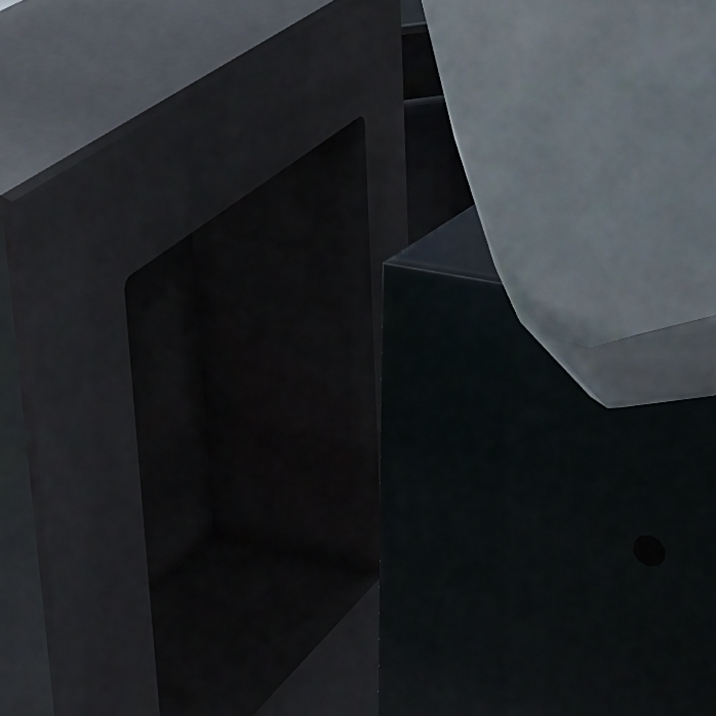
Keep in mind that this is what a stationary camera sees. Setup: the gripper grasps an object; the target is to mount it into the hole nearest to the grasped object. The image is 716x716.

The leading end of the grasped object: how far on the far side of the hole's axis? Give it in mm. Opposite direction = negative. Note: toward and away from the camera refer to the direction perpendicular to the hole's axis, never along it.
+4
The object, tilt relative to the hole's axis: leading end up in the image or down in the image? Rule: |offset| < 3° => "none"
none
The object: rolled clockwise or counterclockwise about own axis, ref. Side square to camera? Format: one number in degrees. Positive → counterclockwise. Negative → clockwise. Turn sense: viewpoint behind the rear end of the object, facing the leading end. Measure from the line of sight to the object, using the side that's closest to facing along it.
+25
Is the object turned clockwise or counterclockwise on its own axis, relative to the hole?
Clockwise
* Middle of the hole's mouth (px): (269, 446)
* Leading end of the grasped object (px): (478, 451)
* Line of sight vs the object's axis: 69°
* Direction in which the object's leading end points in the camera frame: [-0.86, -0.14, 0.50]
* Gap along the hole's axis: 29 mm
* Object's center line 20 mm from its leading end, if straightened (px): (619, 480)
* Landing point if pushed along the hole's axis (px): (290, 414)
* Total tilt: 1°
